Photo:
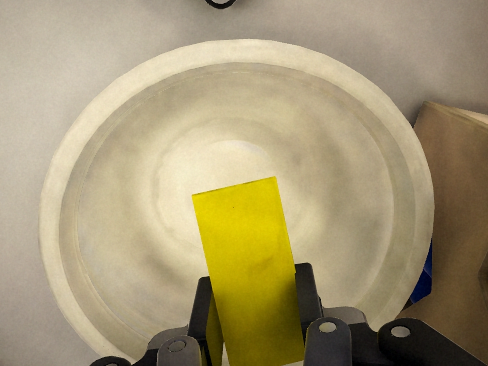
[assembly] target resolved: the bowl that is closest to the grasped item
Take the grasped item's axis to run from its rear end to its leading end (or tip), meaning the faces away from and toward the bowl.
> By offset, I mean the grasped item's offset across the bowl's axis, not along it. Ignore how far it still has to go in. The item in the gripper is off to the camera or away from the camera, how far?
To the camera, 0.9 mm.
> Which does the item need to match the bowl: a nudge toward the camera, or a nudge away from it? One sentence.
It needs a nudge away from the camera.
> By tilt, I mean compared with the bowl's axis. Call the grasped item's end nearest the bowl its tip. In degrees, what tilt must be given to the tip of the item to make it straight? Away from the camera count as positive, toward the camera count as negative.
+5°
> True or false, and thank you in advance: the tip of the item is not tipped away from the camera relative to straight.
True
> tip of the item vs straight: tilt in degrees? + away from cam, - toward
-5°
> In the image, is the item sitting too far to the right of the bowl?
Yes
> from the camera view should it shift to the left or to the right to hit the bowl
to the left
